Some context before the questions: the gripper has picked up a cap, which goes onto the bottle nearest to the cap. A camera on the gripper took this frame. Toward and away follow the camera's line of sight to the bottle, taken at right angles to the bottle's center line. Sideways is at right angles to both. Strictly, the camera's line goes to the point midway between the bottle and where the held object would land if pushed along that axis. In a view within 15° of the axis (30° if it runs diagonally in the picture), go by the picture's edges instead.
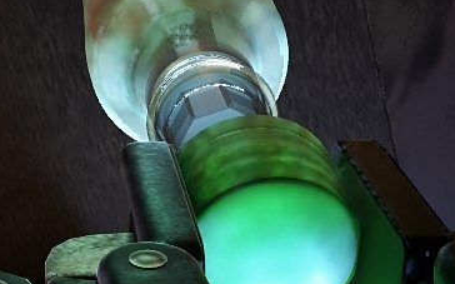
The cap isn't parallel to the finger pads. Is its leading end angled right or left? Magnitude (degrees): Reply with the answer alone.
left, 0.5°
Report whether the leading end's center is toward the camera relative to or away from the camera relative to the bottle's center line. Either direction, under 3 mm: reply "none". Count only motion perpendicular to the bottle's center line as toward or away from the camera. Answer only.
toward
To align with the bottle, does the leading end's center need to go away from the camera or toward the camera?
away
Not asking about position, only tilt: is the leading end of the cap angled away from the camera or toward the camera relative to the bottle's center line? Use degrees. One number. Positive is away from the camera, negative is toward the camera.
-9.7
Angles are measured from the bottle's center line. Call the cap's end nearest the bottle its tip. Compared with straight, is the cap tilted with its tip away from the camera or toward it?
It's tilted with its tip toward the camera.
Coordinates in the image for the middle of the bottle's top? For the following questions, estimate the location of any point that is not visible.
(224, 154)
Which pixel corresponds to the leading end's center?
(248, 187)
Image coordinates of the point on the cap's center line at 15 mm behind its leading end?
(266, 244)
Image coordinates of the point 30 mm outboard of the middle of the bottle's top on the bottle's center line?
(250, 222)
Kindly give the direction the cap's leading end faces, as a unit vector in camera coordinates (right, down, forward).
[0.02, -0.48, 0.88]
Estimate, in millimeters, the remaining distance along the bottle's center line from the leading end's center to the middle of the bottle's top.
32.7 mm
